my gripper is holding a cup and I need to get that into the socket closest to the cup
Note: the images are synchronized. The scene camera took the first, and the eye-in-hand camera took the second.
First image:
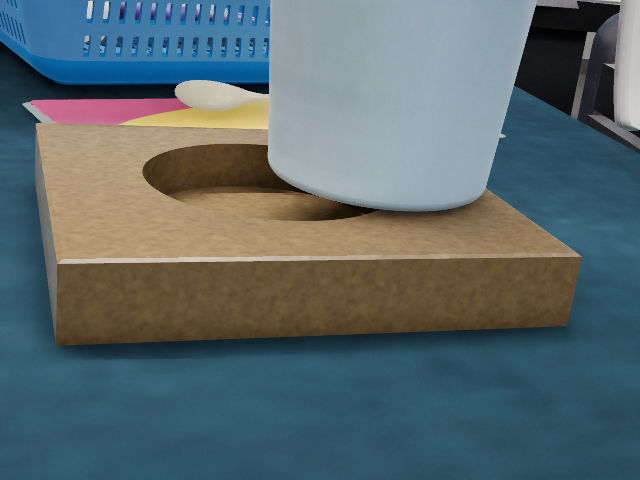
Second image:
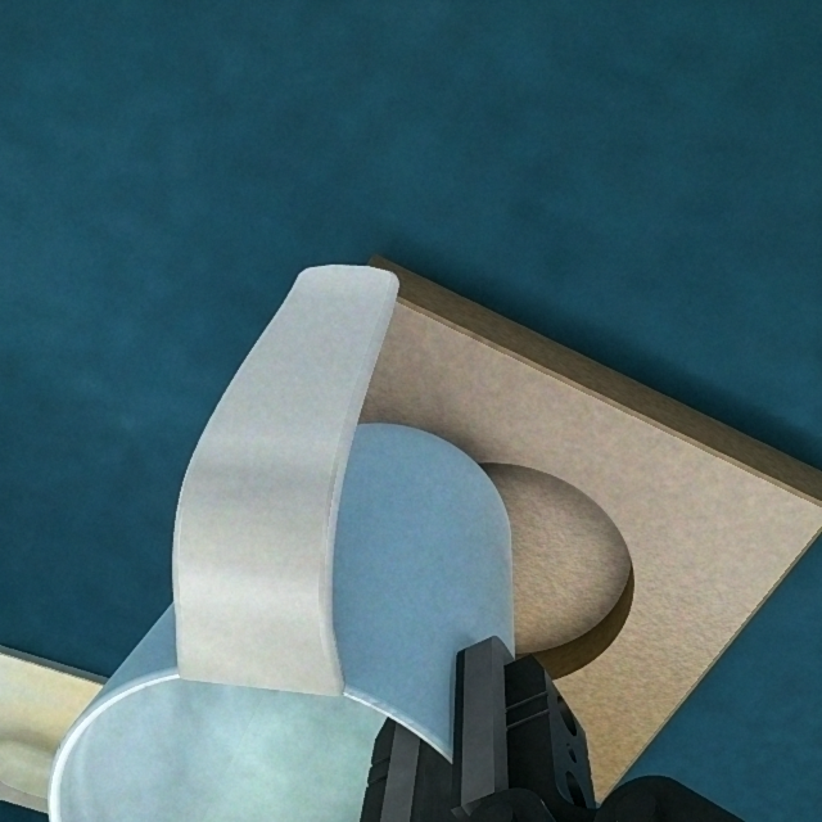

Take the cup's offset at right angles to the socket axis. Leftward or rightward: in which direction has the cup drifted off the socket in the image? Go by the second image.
Leftward
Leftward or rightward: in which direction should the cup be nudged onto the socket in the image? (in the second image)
Rightward
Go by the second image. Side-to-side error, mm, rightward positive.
-30.1 mm
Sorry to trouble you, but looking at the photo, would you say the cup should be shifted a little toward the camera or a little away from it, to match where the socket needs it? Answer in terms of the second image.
away
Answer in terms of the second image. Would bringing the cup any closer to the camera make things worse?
Yes
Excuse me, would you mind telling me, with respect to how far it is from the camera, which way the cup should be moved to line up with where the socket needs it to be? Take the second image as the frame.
Farther from the camera
